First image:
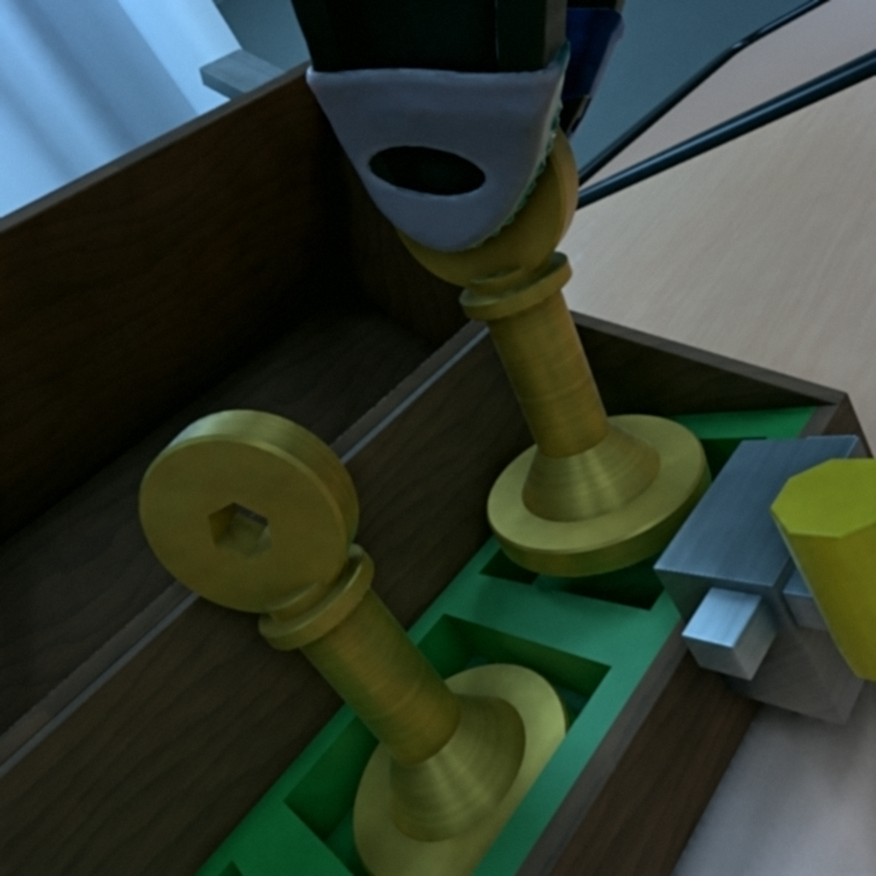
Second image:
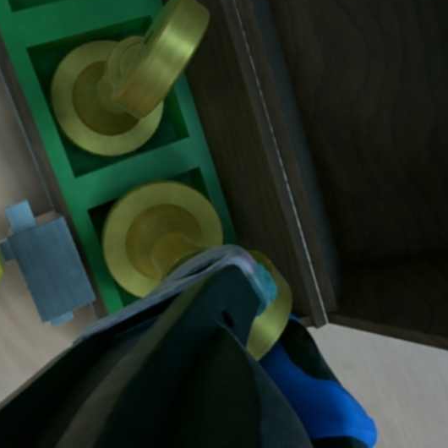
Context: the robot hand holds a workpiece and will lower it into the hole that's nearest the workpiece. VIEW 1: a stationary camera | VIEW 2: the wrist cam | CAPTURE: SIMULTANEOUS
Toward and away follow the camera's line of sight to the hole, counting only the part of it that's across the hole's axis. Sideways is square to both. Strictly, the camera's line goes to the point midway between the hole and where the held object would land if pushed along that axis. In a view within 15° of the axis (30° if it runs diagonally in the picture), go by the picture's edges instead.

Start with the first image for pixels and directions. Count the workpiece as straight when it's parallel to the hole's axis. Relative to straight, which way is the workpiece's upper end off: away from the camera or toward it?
Its upper end is off toward the camera.

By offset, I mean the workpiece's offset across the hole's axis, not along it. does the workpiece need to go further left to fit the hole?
no

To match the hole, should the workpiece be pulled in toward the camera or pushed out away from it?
Pushed out

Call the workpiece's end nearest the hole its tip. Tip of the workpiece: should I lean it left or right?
Right.
